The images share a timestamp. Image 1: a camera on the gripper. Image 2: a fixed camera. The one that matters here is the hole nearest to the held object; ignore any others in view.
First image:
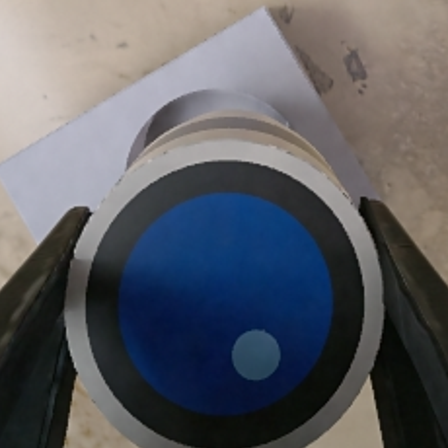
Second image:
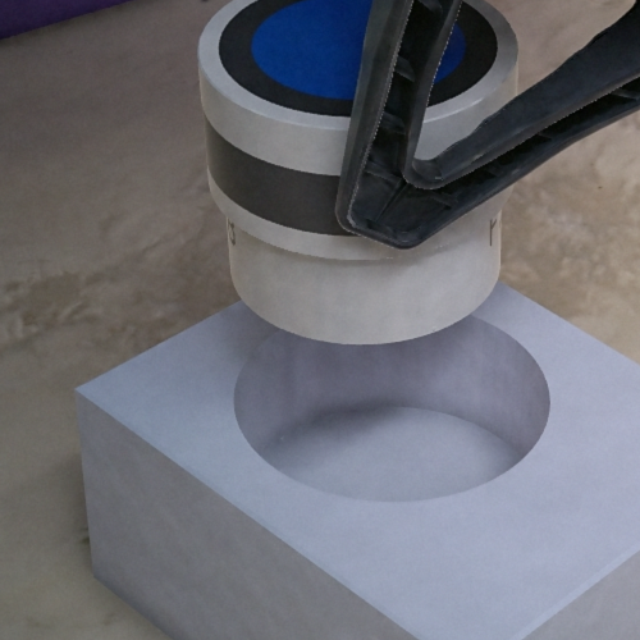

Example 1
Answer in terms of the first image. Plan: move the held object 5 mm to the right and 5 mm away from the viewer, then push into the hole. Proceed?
Not yet. That move goes the wrong way. Shift the held object 5 mm to the left and 5 mm away from the viewer. Then slide it straight in.
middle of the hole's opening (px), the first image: (216, 181)
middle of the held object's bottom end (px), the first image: (232, 201)
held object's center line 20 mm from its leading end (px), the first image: (230, 234)
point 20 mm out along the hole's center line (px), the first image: (211, 206)
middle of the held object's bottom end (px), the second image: (366, 263)
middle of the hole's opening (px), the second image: (393, 395)
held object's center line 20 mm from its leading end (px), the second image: (363, 172)
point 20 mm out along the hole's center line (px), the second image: (395, 311)
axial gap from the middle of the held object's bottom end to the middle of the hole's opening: 27 mm
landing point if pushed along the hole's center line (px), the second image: (365, 379)
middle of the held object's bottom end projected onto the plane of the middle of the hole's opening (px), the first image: (234, 168)
